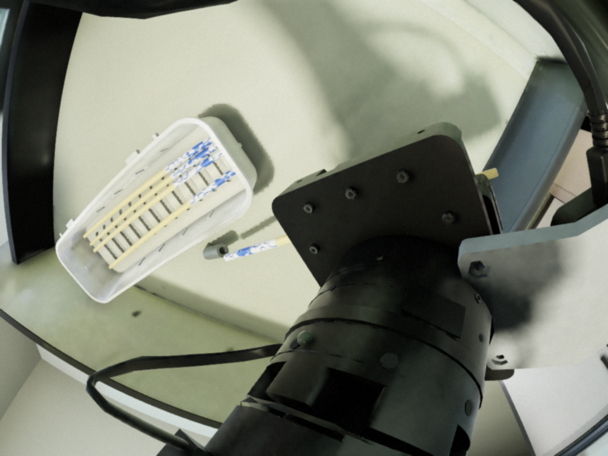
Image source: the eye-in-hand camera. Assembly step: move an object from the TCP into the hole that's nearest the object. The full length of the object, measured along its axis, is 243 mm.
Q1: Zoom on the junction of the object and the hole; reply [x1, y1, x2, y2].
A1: [170, 210, 270, 310]
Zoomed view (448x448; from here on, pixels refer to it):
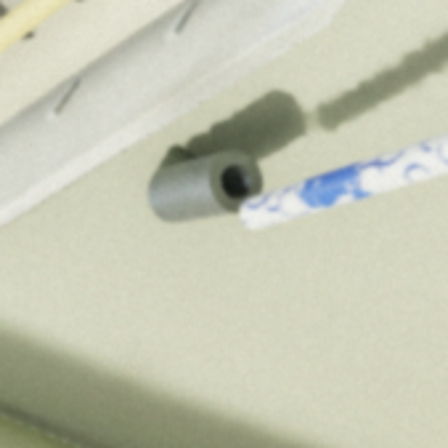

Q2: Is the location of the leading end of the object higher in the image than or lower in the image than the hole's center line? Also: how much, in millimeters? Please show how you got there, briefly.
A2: Leading end at (251, 214), hole at (236, 181)
Gap along the axis ≈ 6.8 mm
Pushed straight in, it lands at (237, 216)
Its miss has a component of 34.8 px toward the bottom of the picture
Scale that way ≈ 4.47 px/mm
Offset = 34.8 / 4.47 = 7.8 mm
Answer: lower, 7.8 mm

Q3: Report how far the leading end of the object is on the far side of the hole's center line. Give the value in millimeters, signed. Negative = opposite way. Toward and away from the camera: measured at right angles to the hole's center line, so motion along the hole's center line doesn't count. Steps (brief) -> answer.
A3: Leading end at (251, 214), hole at (236, 181)
Gap along the axis ≈ 6.8 mm
Pushed straight in, it lands at (237, 216)
Its miss has a component of 5.5 px nearer to the camera
Scale that way ≈ 3.87 px/mm
Offset = 5.5 / 3.87 = 1.4 mm
Answer: -1.4

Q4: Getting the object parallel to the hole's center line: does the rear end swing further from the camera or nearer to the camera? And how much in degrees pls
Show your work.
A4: If it were straight, the object would be seen about 28° from end-on
It's seen about 36° from end-on
Its rear end leans 36 - 28 = 8° further from the camera, so its leading end points nearer to the camera
Answer: nearer, 8°

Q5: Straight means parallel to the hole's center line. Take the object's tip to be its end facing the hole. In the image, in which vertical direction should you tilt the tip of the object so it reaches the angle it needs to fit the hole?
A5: Up

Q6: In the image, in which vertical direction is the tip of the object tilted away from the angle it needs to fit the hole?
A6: Down
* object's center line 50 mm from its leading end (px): (394, 169)
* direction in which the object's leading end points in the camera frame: [-0.74, 0.25, 0.62]
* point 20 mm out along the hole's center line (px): (279, 172)
